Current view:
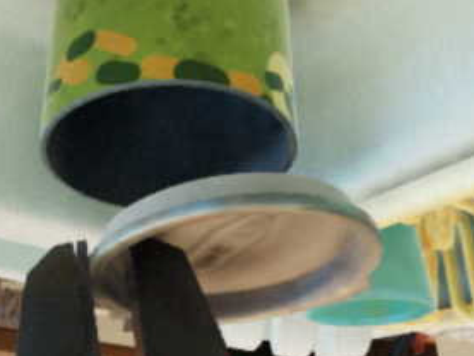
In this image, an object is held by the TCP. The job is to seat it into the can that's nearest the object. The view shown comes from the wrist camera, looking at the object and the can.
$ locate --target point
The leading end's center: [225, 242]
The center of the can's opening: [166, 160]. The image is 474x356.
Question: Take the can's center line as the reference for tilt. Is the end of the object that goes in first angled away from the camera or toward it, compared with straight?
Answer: away
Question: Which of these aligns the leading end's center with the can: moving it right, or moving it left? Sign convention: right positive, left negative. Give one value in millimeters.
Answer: -14.0
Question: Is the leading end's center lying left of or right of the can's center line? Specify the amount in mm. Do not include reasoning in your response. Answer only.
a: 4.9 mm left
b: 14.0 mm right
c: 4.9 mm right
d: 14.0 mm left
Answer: b
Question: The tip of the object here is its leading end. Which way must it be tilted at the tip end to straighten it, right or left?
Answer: right
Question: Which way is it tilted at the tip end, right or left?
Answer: left
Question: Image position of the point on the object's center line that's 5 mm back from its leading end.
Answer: [228, 262]
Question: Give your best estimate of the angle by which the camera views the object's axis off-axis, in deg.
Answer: 64°
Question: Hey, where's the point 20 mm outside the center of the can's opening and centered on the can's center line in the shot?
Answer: [165, 234]
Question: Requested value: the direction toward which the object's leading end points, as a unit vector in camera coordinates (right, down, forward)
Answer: [-0.05, -0.90, 0.43]
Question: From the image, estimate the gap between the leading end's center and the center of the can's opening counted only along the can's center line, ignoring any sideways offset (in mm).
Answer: 22.7 mm
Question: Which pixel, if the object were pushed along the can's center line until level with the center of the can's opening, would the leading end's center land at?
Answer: [223, 156]
